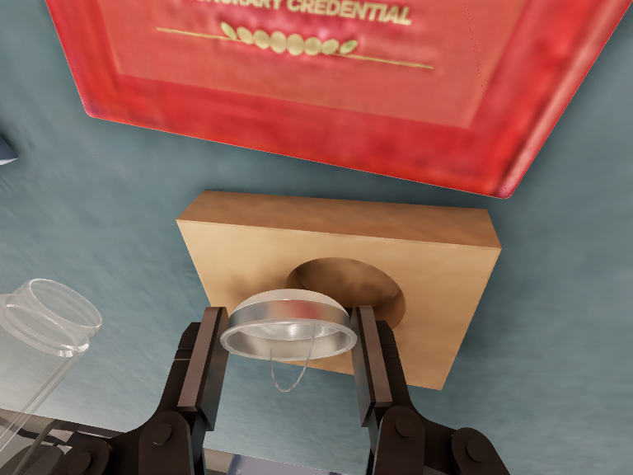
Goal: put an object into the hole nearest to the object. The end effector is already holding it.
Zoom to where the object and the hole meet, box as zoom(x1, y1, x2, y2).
zoom(130, 155, 450, 475)
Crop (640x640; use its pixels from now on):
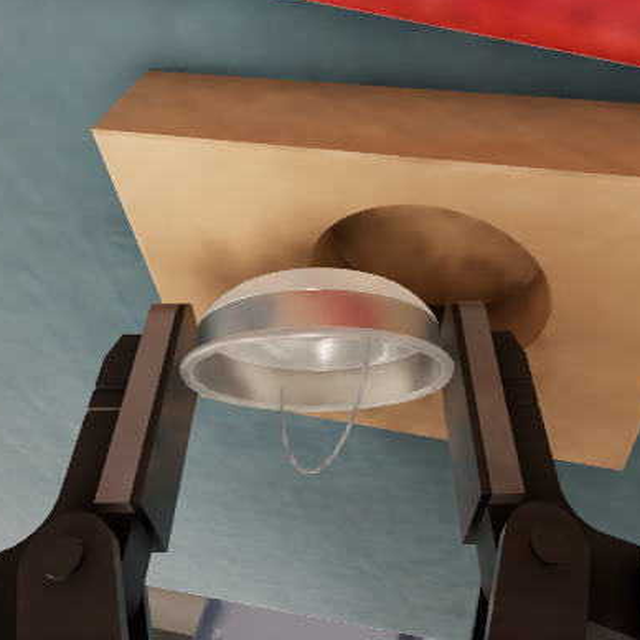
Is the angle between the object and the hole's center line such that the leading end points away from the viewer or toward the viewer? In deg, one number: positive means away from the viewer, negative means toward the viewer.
-14.8
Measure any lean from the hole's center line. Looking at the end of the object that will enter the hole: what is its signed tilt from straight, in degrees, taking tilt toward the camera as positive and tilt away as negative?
14.8°
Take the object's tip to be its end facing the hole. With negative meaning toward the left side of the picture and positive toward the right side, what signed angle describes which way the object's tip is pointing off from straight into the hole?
-15.6°
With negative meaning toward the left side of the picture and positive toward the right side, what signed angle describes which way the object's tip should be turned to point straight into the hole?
+15.6°
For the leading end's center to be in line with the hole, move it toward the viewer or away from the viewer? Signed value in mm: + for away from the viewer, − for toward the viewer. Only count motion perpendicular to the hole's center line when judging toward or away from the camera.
0
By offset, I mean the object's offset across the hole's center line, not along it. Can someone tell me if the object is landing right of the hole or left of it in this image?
It's landing left of it.
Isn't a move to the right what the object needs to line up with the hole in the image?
Yes
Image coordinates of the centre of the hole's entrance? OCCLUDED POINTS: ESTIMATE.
(424, 295)
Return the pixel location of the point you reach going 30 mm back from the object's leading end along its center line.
(317, 465)
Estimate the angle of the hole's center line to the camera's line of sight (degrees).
51.1°
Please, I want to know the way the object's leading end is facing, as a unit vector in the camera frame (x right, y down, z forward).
[-0.03, -0.83, 0.56]
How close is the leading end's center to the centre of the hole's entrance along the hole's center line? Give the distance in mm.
9 mm
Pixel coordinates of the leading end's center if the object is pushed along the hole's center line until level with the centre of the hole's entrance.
(332, 270)
